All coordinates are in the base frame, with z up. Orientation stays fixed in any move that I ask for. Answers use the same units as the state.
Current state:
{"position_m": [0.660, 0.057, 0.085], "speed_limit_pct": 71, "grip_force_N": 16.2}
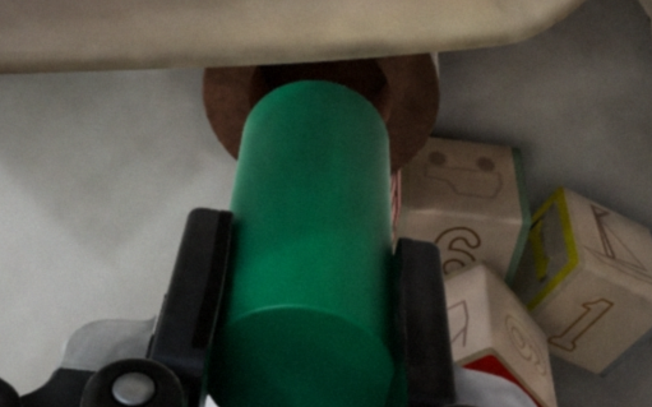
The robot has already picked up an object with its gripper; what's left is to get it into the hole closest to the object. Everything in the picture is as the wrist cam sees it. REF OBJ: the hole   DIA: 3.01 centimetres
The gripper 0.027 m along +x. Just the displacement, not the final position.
[0.027, 0.000, 0.000]
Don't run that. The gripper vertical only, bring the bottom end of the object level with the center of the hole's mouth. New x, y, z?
[0.660, 0.057, 0.068]
